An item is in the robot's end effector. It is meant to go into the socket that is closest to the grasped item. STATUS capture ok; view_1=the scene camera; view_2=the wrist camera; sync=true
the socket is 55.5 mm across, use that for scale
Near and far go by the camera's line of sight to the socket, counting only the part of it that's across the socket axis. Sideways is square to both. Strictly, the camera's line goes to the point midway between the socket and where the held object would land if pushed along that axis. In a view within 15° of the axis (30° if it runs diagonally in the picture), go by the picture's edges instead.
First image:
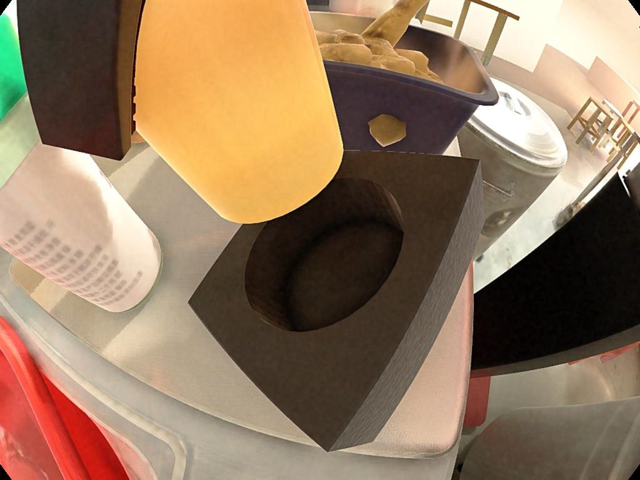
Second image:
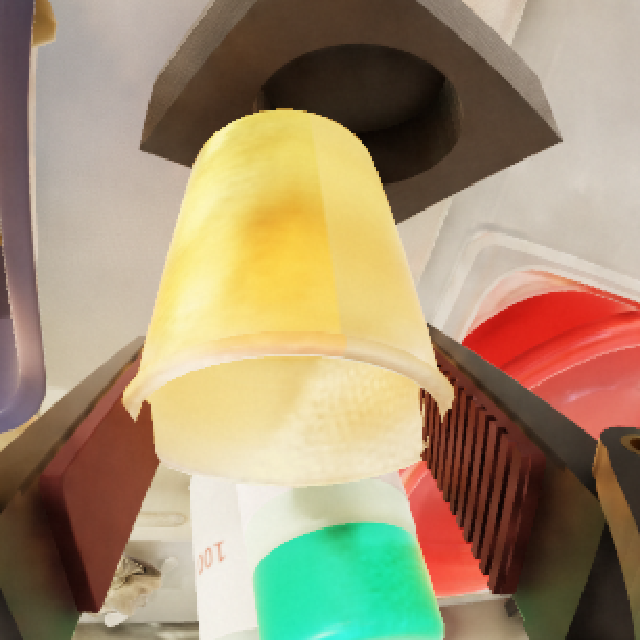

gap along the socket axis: 17.4 mm
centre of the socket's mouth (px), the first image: (313, 243)
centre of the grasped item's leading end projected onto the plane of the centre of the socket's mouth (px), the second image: (284, 134)
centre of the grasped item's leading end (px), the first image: (276, 170)
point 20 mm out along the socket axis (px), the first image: (275, 201)
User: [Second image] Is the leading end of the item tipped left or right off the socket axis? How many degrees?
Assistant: 2° left
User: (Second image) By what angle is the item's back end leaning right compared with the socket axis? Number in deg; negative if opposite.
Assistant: 2
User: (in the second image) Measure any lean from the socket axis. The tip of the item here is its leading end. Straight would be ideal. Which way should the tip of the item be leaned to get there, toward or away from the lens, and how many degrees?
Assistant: Toward the lens, 10°
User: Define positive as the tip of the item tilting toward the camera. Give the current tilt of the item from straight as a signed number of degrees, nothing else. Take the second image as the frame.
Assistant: -10
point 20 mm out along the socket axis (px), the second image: (363, 178)
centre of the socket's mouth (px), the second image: (358, 124)
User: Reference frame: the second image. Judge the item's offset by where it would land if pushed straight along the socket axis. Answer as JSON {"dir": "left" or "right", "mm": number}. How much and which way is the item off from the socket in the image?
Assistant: {"dir": "left", "mm": 19.7}
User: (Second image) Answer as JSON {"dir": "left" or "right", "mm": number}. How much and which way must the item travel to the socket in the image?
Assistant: {"dir": "right", "mm": 19.7}
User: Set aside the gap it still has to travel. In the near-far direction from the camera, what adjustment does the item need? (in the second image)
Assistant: Move it nearer the camera.
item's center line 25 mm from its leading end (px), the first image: (239, 106)
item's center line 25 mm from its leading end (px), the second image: (285, 249)
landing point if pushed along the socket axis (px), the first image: (303, 204)
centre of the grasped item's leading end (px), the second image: (283, 180)
